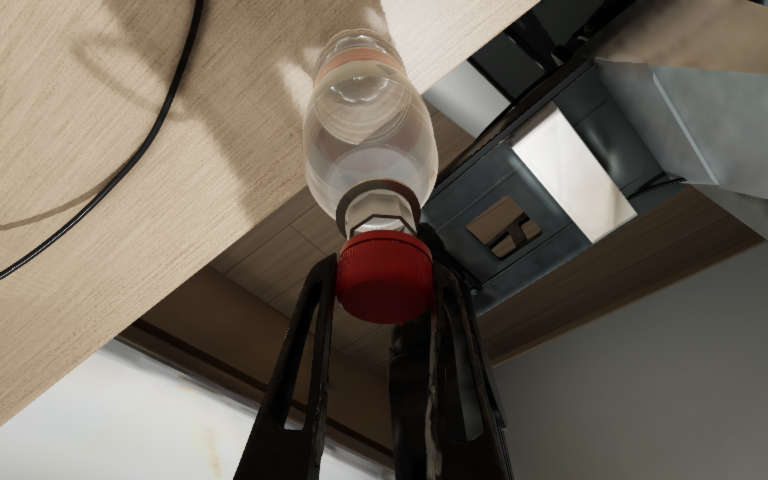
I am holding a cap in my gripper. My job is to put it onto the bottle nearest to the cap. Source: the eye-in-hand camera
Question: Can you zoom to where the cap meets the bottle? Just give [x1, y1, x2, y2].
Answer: [270, 160, 450, 340]
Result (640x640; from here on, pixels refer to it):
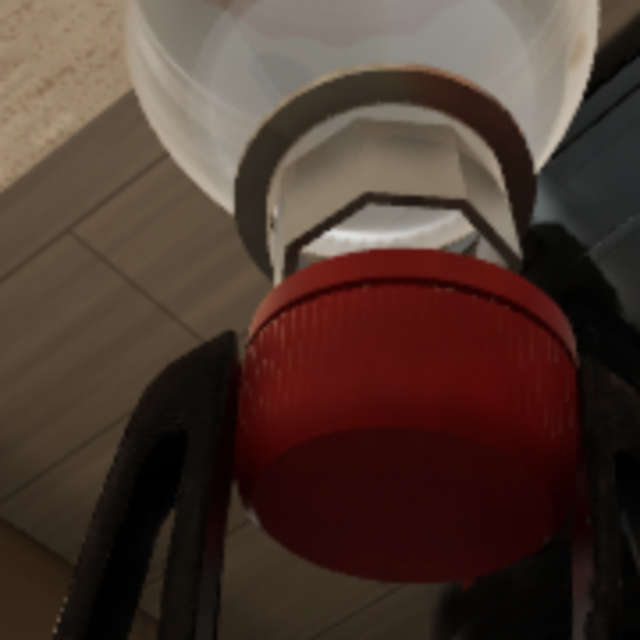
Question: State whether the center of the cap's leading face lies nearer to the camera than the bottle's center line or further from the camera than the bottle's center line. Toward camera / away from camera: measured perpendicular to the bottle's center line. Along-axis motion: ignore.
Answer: nearer
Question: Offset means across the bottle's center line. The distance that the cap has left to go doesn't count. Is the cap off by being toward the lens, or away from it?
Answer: Toward the lens, 1.8 mm.
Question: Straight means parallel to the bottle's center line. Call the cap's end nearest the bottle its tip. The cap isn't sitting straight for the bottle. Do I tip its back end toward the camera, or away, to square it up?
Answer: Toward
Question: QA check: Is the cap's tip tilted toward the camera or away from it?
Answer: The tip is tilted 11.5° toward the camera.
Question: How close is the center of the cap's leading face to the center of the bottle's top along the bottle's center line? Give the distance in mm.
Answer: 11.8 mm
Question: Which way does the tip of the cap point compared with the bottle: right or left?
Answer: Right
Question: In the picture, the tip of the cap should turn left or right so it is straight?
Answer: left
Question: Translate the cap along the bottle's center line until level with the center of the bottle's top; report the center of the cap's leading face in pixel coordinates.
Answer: (401, 276)
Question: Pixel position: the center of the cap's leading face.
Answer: (412, 354)
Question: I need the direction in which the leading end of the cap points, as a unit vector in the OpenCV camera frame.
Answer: [0.06, -0.77, 0.63]
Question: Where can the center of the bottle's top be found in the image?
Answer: (398, 291)
